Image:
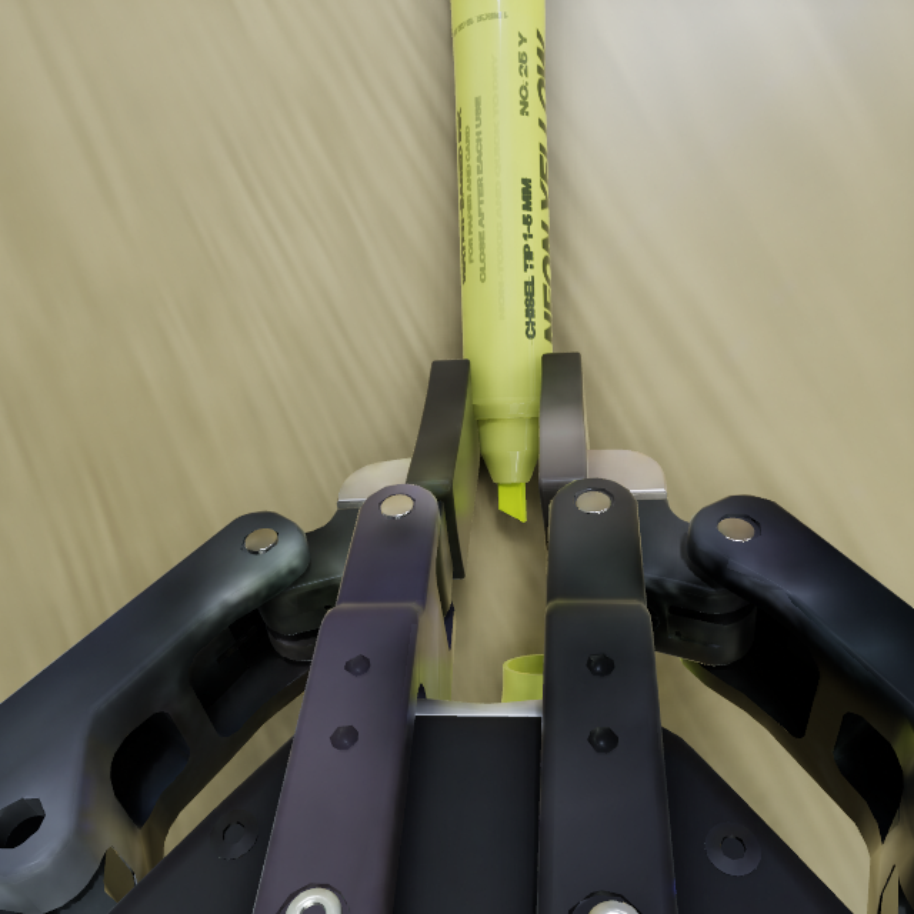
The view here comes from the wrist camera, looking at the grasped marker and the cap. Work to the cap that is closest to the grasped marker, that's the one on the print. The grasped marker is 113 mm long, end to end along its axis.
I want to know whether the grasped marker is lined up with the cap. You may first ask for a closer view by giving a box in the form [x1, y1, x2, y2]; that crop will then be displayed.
[320, 330, 690, 700]
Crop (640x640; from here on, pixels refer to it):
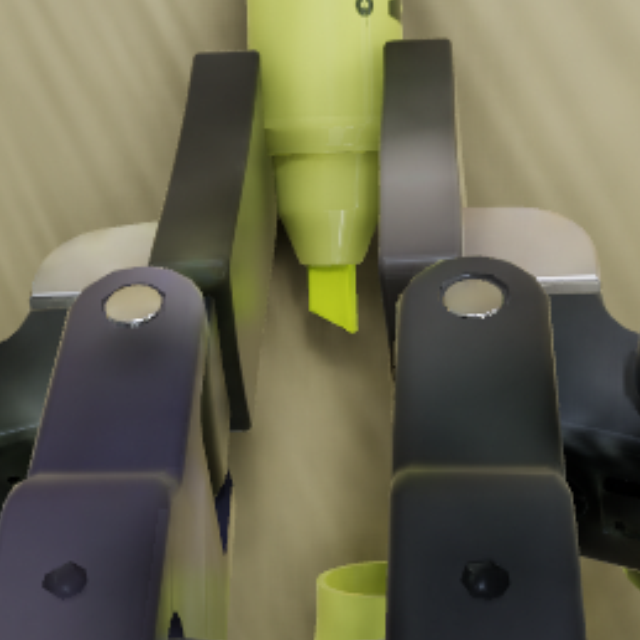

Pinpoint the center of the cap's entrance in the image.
(384, 578)

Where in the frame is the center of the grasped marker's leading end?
(342, 331)

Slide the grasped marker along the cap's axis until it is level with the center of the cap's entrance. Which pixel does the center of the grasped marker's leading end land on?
(353, 573)

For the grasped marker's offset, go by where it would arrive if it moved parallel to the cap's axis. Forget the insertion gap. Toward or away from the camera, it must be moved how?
Toward the camera

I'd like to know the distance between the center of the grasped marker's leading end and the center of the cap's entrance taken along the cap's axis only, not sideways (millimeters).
26.7

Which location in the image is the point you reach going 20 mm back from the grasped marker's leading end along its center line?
(336, 149)

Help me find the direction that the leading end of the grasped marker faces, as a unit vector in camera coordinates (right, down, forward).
[0.03, 1.00, 0.02]
